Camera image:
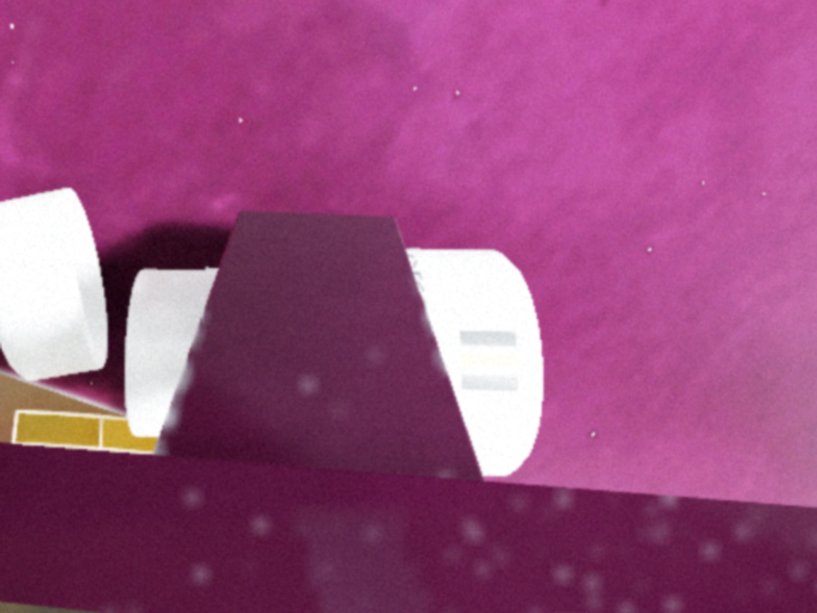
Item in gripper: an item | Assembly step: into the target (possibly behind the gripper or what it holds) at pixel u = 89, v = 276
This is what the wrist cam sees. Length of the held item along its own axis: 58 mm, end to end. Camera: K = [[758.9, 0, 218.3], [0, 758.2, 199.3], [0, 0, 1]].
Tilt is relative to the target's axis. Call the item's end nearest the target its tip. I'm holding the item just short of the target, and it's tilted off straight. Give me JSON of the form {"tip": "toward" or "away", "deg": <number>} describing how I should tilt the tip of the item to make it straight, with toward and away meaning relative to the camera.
{"tip": "toward", "deg": 4}

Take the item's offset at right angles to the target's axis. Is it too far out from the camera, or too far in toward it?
Too far in toward the camera, 7 mm.

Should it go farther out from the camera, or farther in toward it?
Farther out from the camera, 7 mm.

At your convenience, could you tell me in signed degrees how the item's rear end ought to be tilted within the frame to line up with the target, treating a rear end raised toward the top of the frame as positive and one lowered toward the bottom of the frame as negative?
+12°

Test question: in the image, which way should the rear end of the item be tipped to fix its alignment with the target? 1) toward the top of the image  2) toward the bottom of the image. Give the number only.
1

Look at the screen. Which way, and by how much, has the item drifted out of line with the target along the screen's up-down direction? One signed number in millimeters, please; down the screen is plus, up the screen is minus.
+13 mm

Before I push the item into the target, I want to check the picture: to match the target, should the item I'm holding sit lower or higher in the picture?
higher

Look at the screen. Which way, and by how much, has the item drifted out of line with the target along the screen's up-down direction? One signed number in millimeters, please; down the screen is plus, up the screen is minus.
+13 mm
